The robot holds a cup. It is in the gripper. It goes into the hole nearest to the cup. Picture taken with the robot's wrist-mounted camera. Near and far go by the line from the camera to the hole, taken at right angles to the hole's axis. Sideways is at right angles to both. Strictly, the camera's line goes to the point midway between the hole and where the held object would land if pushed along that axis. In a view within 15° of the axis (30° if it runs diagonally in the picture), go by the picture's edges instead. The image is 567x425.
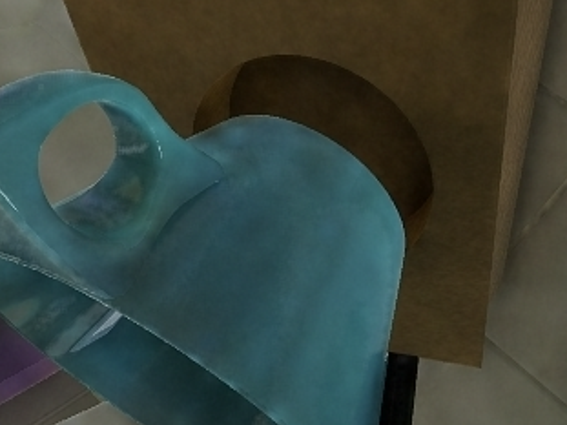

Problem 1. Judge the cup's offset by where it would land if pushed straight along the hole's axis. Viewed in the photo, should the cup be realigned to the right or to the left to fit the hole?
Left

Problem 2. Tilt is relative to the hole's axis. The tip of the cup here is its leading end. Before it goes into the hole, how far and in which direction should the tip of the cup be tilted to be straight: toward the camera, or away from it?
14° away from the camera

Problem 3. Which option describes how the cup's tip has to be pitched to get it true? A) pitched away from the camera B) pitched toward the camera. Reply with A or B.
A

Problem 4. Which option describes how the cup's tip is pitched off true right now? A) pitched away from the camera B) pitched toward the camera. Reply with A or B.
B

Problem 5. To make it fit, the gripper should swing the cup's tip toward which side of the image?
Left

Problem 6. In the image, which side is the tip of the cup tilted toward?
Right

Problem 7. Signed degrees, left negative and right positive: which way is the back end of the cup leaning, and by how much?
-4°
